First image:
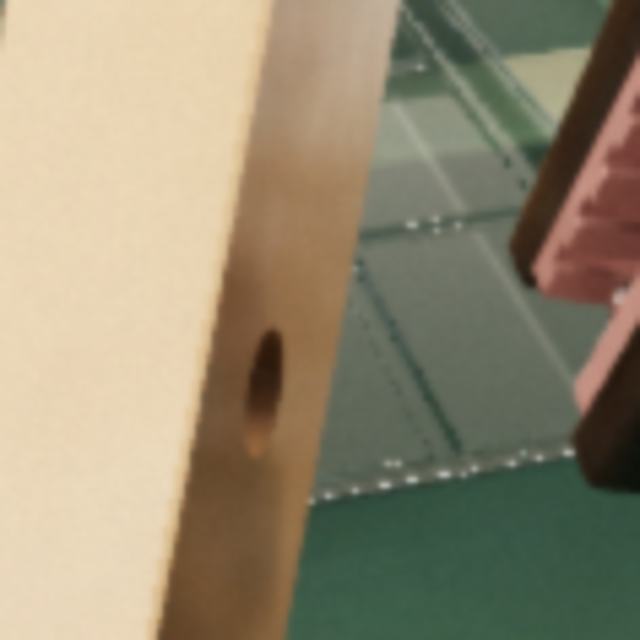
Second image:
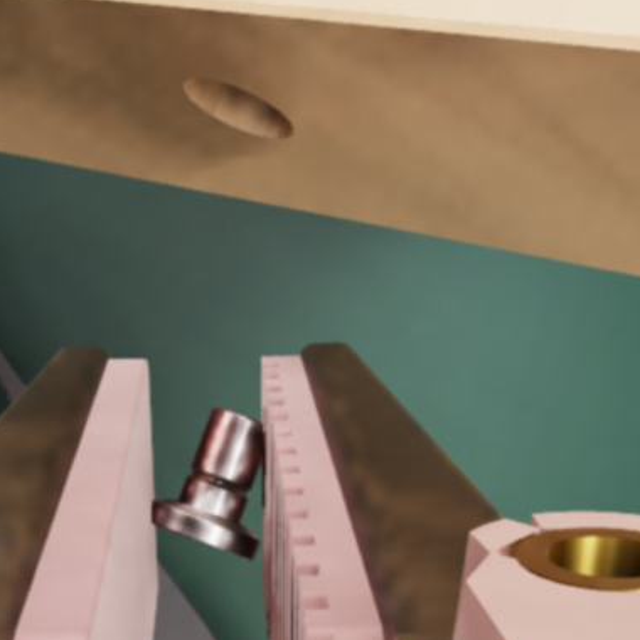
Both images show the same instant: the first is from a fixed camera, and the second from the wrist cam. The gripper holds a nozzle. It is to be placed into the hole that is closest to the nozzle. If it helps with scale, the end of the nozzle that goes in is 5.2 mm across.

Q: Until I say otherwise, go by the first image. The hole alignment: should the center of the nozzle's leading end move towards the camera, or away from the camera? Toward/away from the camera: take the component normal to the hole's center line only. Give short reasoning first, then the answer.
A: The first image: leading end at x=609, y=320, hole at x=264, y=393
The second image: leading end at x=243, y=417, hole at x=238, y=109
Let g be the gap along the axis, d the offset away from the first image's camera, and s the offset downward in the first image
s ≈ -8.4 mm
In the first image it looks 22.8 mm out along the axis: 0.97 g + 0.25 d + 0.01 s = 22.8
In the second image it looks 8.9 mm across the axis (right is positive): 0.77 d - 0.63 s = 8.9
Solving: g = 22.4 mm, d = 4.7 mm
=> towards
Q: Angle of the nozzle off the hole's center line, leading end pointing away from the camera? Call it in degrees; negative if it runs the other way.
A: -2
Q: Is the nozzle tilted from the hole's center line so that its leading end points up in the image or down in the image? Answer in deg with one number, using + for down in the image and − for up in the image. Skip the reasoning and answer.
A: 0
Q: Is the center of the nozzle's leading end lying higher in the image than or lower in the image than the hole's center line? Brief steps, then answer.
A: Leading end at x=609, y=320, hole at x=264, y=393
Gap along the axis ≈ 22.5 mm
Pushed straight in, it lands at x=297, y=278
Its miss has a component of 118.1 px up in the image
Scale that way ≈ 14.08 px/mm
Offset = 118.1 / 14.08 = 8.4 mm
=> higher
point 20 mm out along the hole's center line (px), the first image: x=548, y=436
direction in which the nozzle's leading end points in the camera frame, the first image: [-0.96, -0.17, 0.21]
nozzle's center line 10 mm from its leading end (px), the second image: x=199, y=537
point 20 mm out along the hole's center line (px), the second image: x=147, y=349
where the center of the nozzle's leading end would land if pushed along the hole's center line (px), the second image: x=349, y=143
